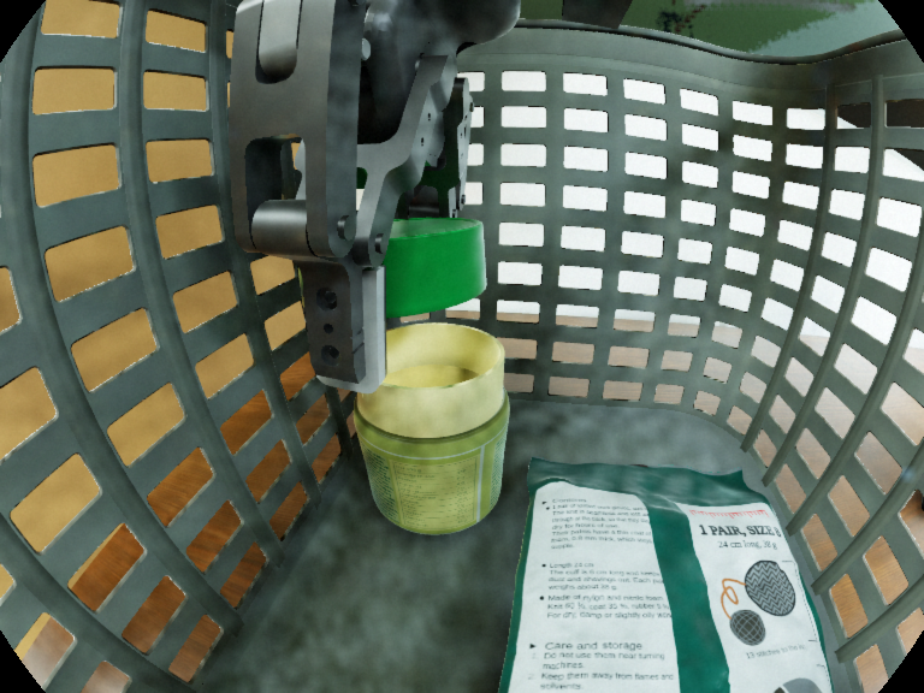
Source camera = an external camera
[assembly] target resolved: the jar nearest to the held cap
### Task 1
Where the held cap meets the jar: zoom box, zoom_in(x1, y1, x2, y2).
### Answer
zoom_in(220, 120, 620, 520)
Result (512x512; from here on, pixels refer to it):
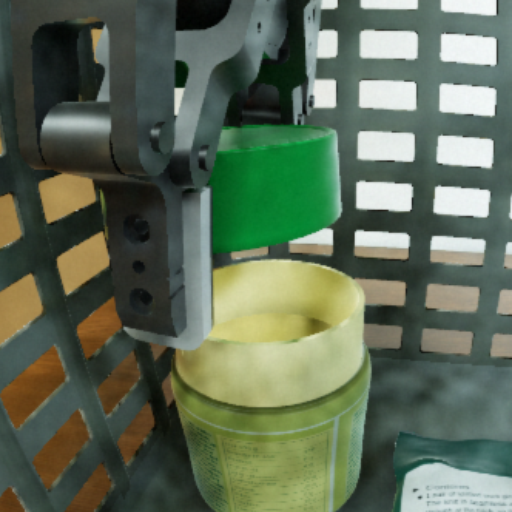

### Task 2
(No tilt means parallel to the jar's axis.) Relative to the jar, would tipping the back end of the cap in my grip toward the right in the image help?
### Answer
Yes

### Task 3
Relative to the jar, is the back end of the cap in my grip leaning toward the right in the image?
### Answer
No

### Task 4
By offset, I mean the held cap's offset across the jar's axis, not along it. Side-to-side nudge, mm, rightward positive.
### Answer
11.8 mm

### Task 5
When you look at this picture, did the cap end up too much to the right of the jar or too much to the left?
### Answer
left

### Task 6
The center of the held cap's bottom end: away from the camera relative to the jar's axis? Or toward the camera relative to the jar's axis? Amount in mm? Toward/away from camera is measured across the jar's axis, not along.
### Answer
1.4 mm toward

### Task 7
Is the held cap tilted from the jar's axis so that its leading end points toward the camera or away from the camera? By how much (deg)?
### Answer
0°
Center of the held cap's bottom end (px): [222, 214]
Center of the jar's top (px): [266, 294]
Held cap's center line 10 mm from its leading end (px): [219, 180]
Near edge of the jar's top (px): [274, 345]
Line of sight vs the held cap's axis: 75°
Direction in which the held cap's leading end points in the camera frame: [0.04, 0.91, 0.42]

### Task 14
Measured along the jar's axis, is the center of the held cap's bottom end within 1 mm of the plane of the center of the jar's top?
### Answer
No
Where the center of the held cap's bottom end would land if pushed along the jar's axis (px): [229, 299]
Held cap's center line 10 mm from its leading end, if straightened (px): [220, 180]
